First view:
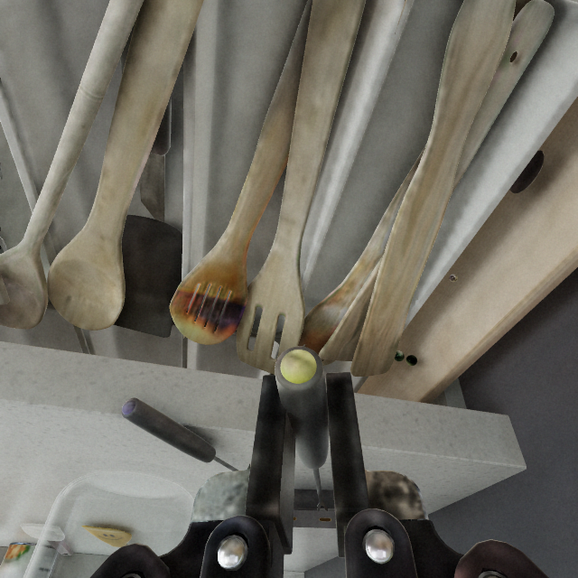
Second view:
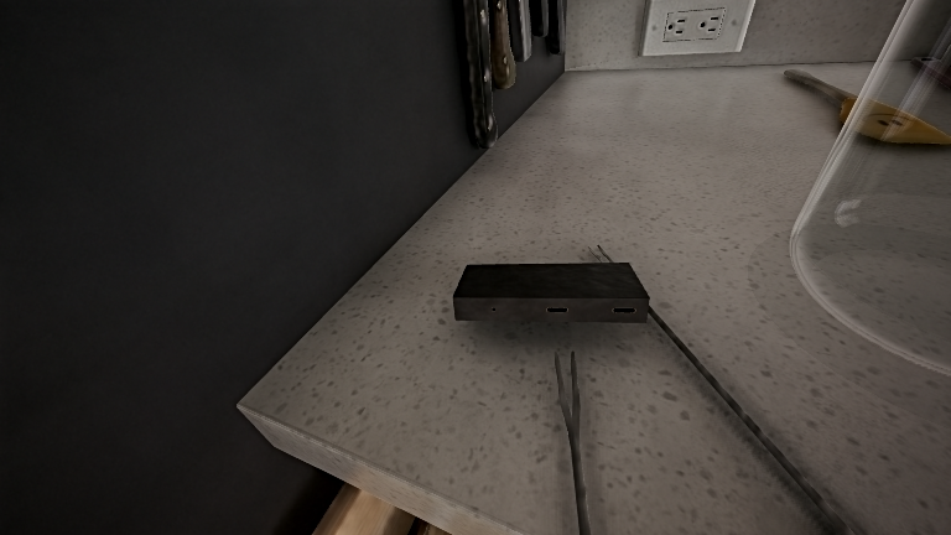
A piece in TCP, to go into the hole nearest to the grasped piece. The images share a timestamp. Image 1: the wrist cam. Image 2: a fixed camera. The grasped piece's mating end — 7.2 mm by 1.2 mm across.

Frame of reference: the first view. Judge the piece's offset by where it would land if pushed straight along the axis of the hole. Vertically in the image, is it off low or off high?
High

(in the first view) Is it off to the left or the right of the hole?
left

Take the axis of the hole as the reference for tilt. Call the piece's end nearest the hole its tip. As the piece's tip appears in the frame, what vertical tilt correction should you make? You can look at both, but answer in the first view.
Tip tilted up

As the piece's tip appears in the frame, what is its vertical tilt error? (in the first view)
Tip tilted down

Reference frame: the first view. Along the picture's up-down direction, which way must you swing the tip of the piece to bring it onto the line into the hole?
Upward
